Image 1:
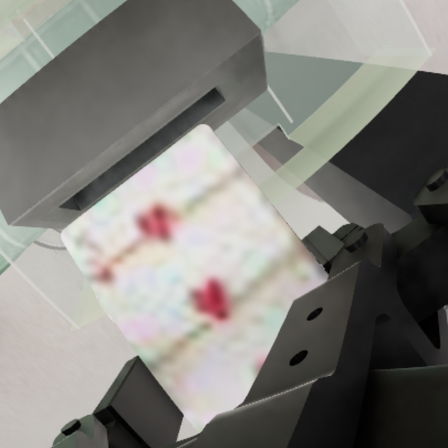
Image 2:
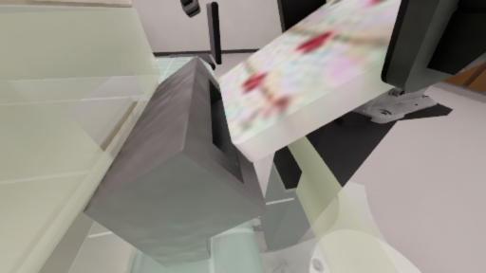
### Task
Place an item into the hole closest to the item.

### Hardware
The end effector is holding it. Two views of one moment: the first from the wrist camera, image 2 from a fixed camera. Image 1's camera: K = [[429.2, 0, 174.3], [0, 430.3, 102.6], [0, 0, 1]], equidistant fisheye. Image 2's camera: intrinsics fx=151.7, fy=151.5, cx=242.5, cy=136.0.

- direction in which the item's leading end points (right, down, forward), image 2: [-0.85, 0.50, 0.19]
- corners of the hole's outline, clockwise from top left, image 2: (208, 78), (223, 97), (238, 166), (212, 143)
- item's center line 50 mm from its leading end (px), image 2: (331, 47)
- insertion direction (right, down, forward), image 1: [-0.56, -0.74, 0.37]
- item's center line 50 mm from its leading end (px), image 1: (229, 314)
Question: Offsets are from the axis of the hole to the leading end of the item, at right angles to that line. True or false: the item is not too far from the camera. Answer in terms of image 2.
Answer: True
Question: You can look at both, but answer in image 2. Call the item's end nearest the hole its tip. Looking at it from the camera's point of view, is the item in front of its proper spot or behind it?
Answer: front
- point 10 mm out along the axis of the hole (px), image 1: (161, 178)
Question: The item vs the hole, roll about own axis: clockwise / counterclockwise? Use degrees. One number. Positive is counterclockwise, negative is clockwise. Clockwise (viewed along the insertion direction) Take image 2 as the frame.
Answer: 1
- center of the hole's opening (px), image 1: (143, 153)
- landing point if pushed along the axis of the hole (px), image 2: (219, 118)
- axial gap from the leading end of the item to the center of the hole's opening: 5.7 mm
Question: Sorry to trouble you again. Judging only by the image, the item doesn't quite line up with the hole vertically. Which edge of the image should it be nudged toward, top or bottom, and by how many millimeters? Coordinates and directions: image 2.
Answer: Top, 2.4 mm
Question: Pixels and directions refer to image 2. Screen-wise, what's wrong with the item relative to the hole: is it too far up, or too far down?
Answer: It's too far down on the screen.
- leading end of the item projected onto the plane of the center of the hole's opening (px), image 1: (123, 166)
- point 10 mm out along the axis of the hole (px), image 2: (236, 101)
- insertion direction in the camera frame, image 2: [-0.85, 0.49, 0.21]
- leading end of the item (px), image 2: (229, 112)
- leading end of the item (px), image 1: (133, 181)
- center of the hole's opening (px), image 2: (220, 112)
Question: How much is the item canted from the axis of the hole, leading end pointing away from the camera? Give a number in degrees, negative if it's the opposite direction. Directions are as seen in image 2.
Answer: -1
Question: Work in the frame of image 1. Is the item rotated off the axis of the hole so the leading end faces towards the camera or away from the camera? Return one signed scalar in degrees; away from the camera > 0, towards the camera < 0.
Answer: 0
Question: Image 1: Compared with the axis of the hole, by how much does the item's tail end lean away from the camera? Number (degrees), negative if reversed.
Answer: 0
